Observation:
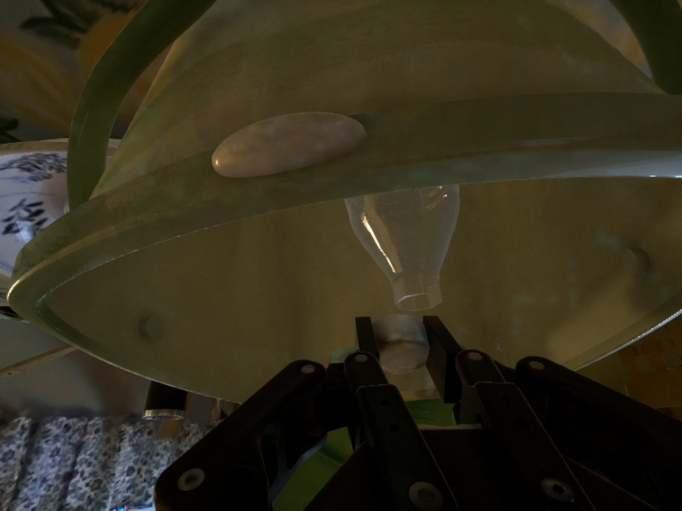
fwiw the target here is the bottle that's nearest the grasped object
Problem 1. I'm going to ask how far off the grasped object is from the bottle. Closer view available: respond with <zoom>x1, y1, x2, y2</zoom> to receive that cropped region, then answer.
<zoom>320, 250, 490, 420</zoom>
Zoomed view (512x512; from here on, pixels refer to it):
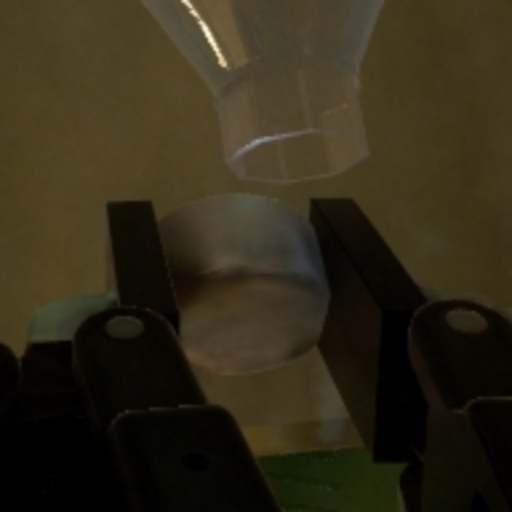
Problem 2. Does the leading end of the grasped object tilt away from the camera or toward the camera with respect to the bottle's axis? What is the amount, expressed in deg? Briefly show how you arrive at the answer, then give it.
If it were straight, the grasped object would be seen about 74° from end-on
It's seen about 53° from end-on
Its rear end leans 74 - 53 = 21° toward the camera, so its leading end points away from the camera
=> Away, 21 degrees
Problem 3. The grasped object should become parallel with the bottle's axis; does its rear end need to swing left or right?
Left
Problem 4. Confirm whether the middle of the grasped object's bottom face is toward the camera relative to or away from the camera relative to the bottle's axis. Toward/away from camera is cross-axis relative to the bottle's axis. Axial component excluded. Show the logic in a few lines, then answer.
Leading end at [228, 248], bottle at [297, 158]
Gap along the axis ≈ 12.1 mm
Pushed straight on, it lands at [219, 176]
Its miss has a component of 9.1 px away from the camera
Scale that way ≈ 2.2 px/mm
Offset = 9.1 / 2.2 = 4.1 mm
=> Away
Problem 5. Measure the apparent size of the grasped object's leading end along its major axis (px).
178 px
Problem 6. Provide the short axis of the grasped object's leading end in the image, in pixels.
111 px
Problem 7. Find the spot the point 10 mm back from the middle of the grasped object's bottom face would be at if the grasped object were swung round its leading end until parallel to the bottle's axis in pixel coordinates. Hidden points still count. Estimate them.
[236, 312]
